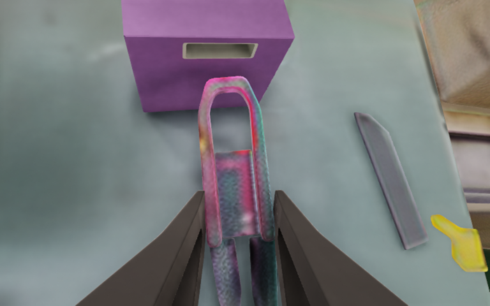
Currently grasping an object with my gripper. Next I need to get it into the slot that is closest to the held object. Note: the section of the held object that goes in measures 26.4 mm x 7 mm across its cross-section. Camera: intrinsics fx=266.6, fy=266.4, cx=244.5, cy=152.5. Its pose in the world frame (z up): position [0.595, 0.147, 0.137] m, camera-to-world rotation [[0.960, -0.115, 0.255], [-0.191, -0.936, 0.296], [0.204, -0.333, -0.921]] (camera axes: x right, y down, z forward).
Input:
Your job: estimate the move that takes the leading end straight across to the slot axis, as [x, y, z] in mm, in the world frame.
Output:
[-1.4, 0.0, 5.4]
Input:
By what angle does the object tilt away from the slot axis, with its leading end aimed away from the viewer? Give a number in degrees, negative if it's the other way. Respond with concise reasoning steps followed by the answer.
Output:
If it were straight, the object would be seen about 57° from end-on
It's seen about 73° from end-on
Its rear end leans 73 - 57 = 16° away from the viewer, so its leading end points toward the viewer
Final answer: -16
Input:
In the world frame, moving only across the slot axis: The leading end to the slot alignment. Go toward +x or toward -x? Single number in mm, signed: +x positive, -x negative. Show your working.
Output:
Move to the right ≈ 0.0 mm, along [0.97, 0.00, 0.25]
Move away from the viewer ≈ -5.6 mm, along [0.25, 0.00, -0.97]
x: 0.0 × 0.97 + -5.6 × 0.25 = -1.4 mm
Final answer: -1.4
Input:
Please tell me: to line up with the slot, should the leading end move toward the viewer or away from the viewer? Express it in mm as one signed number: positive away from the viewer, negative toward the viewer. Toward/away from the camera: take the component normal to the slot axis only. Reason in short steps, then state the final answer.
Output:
Leading end at (226, 79), slot at (220, 51)
Gap along the axis ≈ 9.8 mm
Pushed straight in, it lands at (222, 59)
Its miss has a component of 8.8 px away from the viewer
Scale that way ≈ 1.56 px/mm
Offset = 8.8 / 1.56 = 5.6 mm
Final answer: -5.6
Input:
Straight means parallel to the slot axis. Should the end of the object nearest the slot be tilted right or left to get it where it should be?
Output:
left
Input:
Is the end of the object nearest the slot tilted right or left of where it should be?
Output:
right
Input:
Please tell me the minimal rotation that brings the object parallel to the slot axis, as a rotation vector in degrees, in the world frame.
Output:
[-17, 0, 2]
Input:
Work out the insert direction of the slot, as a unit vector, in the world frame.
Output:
[0.00, 1.00, 0.00]
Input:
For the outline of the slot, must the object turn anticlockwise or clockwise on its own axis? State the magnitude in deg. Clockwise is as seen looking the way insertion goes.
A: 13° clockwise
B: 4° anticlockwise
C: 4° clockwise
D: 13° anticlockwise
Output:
A
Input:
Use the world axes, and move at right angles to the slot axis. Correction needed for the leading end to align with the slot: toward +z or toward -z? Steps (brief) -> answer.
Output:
Move to the right ≈ 0.0 mm, along [0.97, 0.00, 0.25]
Move away from the viewer ≈ -5.6 mm, along [0.25, 0.00, -0.97]
z: 0.0 × 0.25 + -5.6 × -0.97 = 5.4 mm
Final answer: +z
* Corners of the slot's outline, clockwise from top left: (186, 43), (255, 43), (250, 57), (185, 58)
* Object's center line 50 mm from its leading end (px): (237, 198)
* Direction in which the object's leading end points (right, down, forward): [-0.10, -0.99, 0.03]
